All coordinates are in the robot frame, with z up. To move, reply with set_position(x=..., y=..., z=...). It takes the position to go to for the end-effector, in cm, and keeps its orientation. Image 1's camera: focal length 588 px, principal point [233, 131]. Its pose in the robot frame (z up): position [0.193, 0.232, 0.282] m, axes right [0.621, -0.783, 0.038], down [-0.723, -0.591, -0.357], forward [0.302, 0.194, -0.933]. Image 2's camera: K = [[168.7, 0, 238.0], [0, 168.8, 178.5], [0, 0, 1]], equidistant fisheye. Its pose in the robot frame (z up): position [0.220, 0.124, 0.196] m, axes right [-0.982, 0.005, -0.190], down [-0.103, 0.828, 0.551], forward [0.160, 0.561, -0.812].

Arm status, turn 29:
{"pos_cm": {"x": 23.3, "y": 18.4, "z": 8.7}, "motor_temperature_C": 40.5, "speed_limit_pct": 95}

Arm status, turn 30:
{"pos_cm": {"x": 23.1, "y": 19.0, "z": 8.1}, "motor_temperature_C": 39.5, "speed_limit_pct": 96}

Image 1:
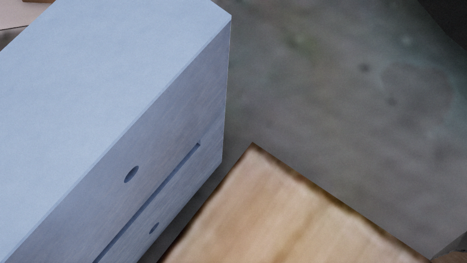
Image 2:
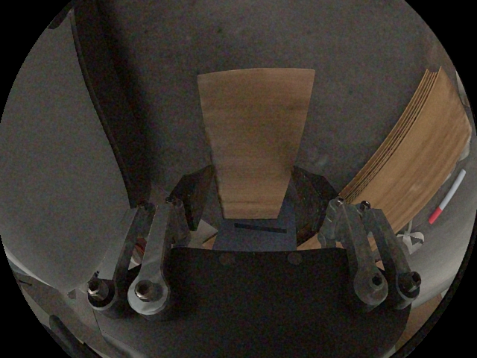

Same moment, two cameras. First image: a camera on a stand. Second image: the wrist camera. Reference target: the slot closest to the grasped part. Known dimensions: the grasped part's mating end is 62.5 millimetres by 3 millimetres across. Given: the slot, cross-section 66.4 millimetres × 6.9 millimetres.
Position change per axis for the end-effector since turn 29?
{"x": -0.2, "y": 0.6, "z": -0.6}
